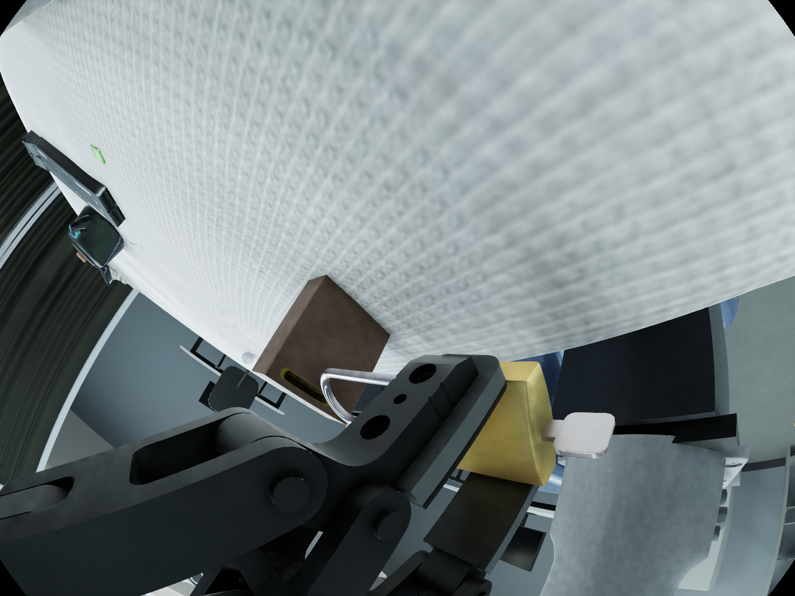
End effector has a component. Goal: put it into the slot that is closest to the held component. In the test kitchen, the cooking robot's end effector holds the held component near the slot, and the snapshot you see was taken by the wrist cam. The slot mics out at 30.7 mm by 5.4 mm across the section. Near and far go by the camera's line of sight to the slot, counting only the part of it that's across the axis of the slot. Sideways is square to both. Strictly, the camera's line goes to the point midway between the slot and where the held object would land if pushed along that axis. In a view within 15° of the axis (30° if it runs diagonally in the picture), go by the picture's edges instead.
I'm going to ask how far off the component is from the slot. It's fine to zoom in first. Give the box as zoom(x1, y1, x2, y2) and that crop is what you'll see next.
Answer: zoom(230, 220, 570, 560)
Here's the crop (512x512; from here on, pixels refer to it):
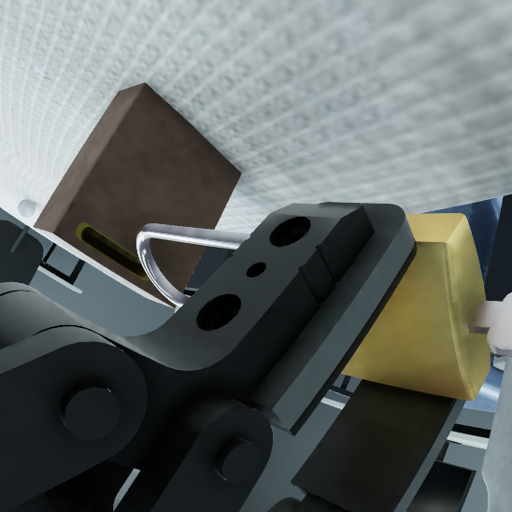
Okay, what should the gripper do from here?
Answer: Twist the component 31° anticlockwise, as seen from its back end. Then guide it straight in.
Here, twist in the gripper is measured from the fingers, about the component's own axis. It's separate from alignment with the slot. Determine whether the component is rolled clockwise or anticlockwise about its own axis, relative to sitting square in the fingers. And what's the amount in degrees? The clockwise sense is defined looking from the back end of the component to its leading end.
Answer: clockwise, 11°
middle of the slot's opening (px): (116, 253)
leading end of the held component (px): (144, 262)
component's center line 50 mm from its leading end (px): (254, 285)
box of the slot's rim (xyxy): [81, 227, 148, 277]
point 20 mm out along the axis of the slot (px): (144, 261)
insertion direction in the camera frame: [-0.67, 0.10, 0.73]
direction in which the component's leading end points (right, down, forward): [-0.69, 0.11, 0.71]
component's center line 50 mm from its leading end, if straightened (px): (249, 288)
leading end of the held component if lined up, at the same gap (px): (145, 261)
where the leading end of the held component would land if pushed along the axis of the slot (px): (116, 253)
